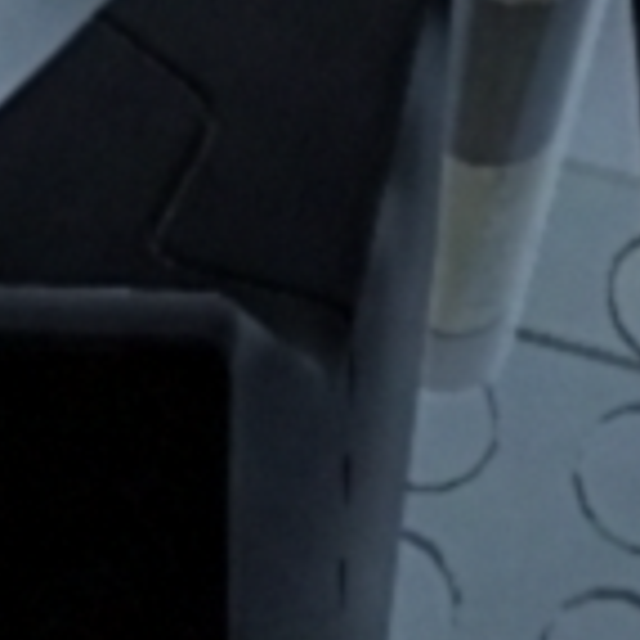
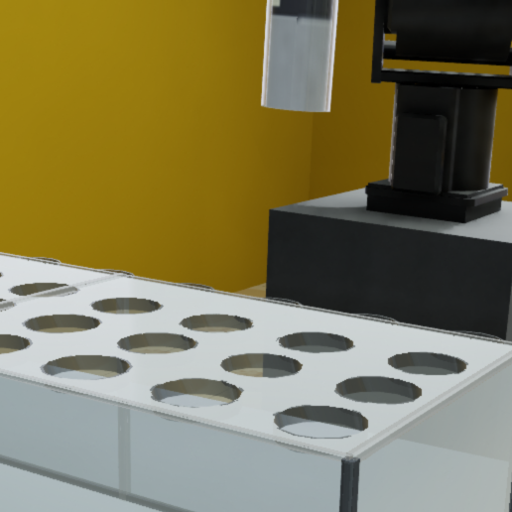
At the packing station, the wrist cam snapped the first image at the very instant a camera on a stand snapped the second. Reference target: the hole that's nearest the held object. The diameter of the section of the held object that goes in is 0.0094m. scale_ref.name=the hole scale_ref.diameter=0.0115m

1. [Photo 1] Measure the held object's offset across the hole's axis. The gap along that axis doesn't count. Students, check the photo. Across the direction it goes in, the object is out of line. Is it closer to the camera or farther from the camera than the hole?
Closer
